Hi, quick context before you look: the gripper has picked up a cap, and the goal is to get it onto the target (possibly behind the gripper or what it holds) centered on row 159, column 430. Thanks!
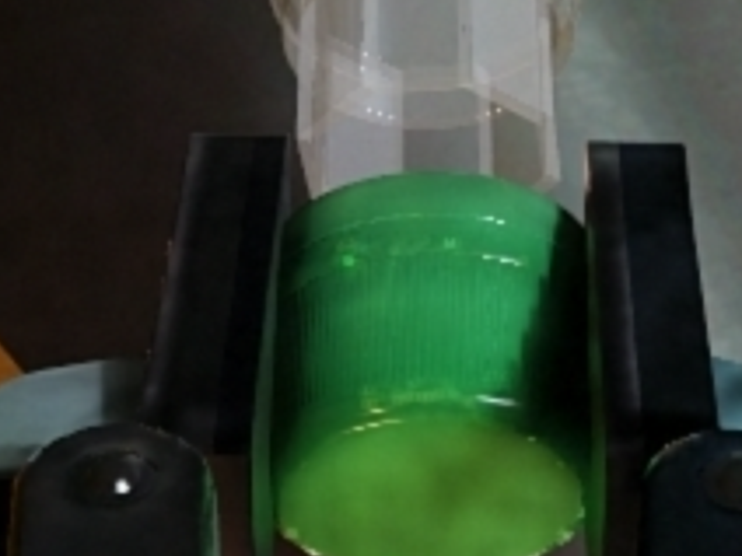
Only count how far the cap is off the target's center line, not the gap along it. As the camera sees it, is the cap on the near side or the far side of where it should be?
the far side

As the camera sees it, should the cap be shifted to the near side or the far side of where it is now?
the near side

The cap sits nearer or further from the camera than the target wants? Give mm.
Further, 2 mm.
